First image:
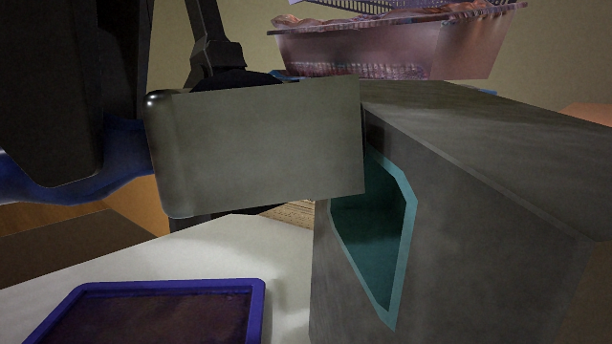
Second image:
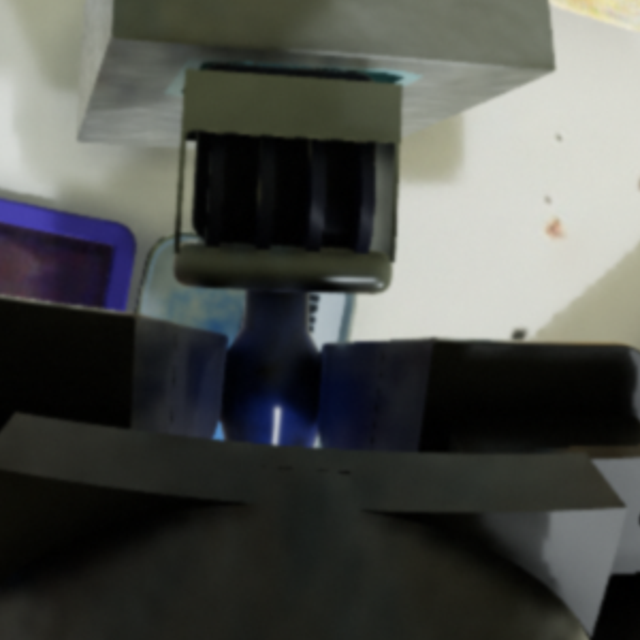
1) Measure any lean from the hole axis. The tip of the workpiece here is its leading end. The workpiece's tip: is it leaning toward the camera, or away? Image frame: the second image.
toward

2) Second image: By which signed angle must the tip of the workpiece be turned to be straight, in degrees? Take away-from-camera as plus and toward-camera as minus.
+5°

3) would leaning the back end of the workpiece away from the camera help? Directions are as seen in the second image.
no

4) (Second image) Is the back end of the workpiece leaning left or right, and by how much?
Left, 3°

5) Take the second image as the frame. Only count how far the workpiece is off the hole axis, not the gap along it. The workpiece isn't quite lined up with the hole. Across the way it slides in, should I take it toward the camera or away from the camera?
away
